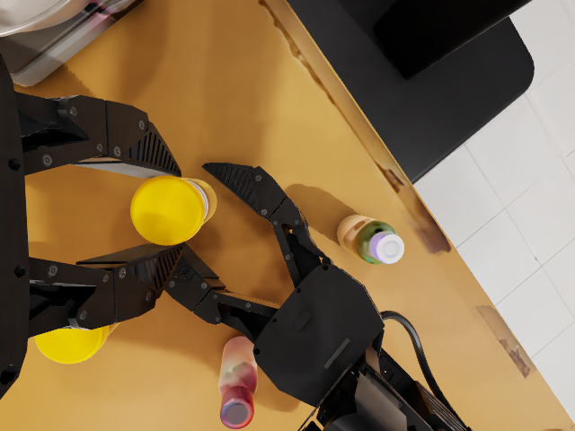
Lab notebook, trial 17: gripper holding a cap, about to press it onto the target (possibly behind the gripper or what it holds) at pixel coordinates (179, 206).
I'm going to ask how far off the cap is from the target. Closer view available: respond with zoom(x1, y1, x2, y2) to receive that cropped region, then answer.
zoom(130, 170, 240, 280)
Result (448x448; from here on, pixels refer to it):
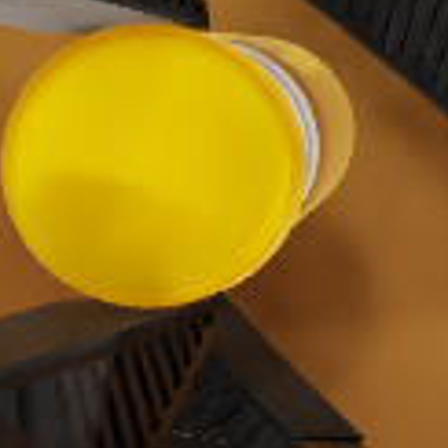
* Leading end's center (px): [170, 165]
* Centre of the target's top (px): [199, 149]
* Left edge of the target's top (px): [82, 150]
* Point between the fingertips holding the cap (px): [137, 165]
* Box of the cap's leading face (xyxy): [30, 30, 308, 300]
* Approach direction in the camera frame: [-0.13, -0.10, 0.99]
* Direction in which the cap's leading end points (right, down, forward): [-0.06, -0.02, 1.00]
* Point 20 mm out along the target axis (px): [171, 158]
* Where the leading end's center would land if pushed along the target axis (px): [189, 158]
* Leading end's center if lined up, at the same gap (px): [180, 155]

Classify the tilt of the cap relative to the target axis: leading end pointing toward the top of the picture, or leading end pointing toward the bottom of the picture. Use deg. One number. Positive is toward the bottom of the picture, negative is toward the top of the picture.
+5

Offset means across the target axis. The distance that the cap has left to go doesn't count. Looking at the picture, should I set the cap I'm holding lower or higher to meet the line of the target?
higher

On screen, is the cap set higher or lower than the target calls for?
lower

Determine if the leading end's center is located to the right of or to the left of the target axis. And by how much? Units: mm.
Left, 1.7 mm

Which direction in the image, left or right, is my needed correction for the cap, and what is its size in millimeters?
Right, 1.7 mm
